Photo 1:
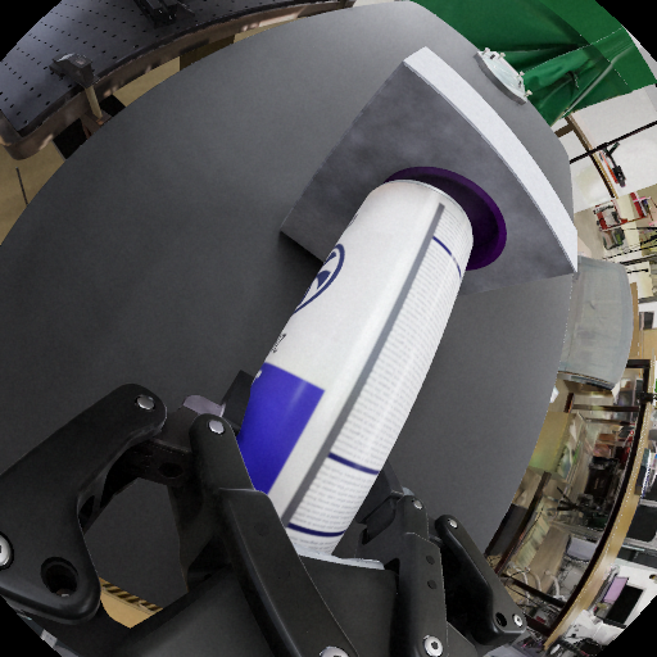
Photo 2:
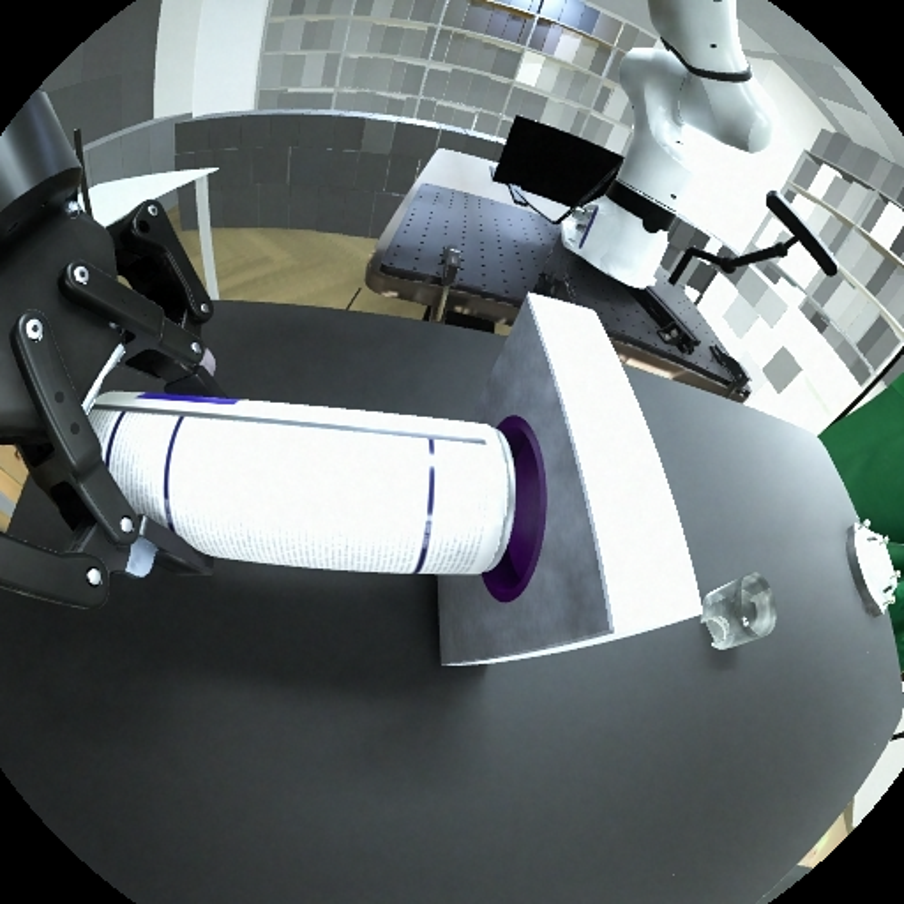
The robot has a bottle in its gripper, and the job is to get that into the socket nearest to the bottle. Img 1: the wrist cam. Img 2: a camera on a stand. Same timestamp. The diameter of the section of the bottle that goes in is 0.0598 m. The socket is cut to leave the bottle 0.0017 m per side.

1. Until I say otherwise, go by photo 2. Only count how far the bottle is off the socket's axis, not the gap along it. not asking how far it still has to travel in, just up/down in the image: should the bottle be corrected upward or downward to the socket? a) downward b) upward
a
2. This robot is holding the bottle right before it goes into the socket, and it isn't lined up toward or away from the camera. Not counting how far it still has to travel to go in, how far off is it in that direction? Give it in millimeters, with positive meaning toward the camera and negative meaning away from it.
-10 mm
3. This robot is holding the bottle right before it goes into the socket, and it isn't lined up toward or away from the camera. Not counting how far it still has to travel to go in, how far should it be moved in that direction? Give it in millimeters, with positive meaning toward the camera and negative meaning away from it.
+10 mm
